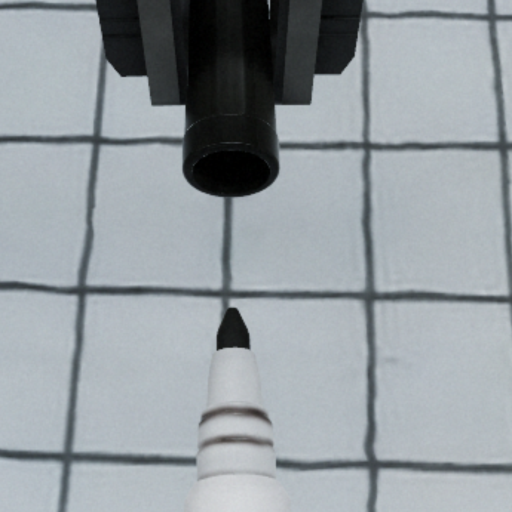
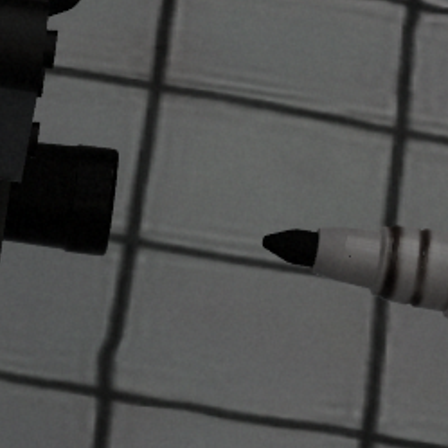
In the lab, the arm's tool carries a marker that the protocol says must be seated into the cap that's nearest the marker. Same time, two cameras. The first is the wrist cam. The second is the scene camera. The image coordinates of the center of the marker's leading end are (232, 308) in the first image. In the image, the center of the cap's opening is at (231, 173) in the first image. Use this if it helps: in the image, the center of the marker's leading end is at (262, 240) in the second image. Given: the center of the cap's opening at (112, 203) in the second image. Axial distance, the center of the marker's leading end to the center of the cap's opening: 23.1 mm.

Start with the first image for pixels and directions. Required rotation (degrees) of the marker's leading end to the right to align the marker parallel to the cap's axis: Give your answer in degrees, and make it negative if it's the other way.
1

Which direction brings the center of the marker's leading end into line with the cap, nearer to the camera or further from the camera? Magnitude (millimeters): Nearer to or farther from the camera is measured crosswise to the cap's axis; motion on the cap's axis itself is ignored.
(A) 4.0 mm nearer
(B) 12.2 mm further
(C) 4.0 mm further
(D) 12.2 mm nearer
A

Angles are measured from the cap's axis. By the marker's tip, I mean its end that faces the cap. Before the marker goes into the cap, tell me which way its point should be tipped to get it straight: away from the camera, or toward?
Away
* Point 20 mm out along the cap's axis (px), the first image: (232, 279)
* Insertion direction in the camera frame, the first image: [-0.02, -0.90, 0.45]
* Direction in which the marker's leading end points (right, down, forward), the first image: [-0.03, -0.93, 0.37]
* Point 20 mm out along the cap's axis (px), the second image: (245, 219)
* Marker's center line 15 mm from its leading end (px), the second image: (360, 257)
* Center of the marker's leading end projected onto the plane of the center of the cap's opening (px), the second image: (109, 222)
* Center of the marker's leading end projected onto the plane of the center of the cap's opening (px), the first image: (230, 186)
